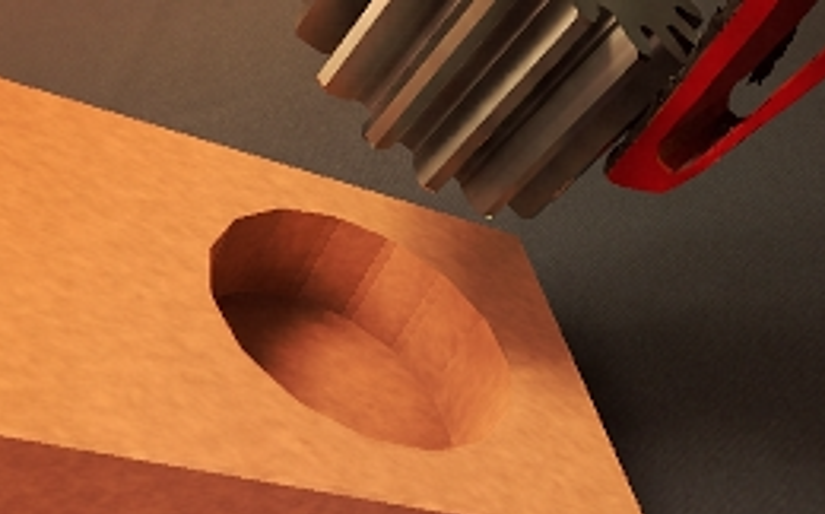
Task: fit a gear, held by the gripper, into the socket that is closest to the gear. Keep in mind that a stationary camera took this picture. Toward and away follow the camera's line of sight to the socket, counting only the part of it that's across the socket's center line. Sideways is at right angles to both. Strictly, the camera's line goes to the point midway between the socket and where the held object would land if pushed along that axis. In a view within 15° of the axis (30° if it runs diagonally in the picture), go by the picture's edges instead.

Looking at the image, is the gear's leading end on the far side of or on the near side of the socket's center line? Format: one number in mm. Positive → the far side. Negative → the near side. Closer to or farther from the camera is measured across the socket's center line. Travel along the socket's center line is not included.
20
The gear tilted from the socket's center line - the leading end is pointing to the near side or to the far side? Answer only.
far side
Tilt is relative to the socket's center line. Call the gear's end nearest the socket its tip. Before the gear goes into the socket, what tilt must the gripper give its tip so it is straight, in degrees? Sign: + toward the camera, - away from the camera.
+3°
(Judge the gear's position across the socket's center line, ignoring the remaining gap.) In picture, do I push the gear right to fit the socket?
Yes
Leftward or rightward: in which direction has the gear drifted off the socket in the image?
Leftward
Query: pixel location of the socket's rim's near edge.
(315, 412)
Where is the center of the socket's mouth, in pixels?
(366, 321)
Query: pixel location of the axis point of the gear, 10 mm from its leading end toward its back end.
(482, 28)
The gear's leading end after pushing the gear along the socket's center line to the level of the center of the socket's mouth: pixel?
(353, 224)
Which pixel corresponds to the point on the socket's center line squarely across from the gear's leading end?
(453, 183)
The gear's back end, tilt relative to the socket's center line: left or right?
right
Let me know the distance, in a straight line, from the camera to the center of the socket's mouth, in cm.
14.2 cm
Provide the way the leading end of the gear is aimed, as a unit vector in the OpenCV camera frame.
[-0.53, 0.48, 0.71]
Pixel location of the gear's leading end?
(430, 90)
